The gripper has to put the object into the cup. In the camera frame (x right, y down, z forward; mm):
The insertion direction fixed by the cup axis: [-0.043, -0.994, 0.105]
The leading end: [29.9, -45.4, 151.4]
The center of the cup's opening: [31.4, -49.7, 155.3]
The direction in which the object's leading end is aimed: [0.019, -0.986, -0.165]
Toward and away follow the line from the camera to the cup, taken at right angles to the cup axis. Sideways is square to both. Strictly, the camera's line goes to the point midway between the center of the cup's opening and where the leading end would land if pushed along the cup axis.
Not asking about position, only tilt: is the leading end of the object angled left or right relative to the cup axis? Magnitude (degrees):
right, 7 deg

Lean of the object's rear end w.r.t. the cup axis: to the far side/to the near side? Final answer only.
far side

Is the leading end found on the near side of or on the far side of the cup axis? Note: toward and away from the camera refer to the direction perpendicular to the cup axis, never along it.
near side

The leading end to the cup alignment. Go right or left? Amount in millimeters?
right, 0.9 mm
